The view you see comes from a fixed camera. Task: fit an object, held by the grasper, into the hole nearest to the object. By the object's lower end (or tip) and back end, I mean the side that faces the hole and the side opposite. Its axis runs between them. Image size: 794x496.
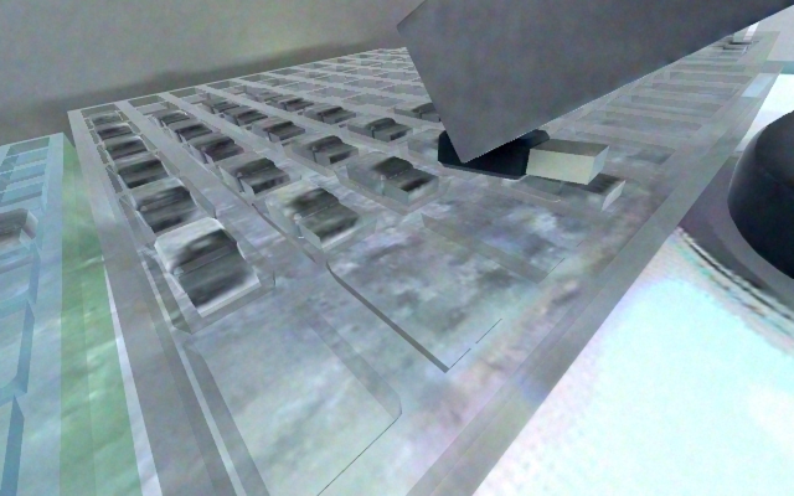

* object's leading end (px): (512, 170)
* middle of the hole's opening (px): (498, 217)
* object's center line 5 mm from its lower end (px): (517, 144)

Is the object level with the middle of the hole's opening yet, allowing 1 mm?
no
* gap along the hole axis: 12.6 mm
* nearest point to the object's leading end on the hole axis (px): (504, 166)
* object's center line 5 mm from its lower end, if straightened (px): (516, 146)
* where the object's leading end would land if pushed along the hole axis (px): (505, 223)

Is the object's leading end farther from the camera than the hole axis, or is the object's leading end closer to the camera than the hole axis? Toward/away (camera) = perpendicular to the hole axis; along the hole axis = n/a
closer

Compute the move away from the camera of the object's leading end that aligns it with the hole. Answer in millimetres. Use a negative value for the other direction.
+2.0

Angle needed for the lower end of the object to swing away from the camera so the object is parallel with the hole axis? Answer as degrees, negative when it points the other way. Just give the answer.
+10

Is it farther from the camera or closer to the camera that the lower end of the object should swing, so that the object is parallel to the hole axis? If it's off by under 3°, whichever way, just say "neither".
farther

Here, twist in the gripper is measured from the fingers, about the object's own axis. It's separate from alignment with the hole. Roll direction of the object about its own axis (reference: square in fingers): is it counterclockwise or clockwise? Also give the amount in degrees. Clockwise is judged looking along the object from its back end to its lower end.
clockwise, 18°

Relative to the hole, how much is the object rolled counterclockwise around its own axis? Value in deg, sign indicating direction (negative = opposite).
+9
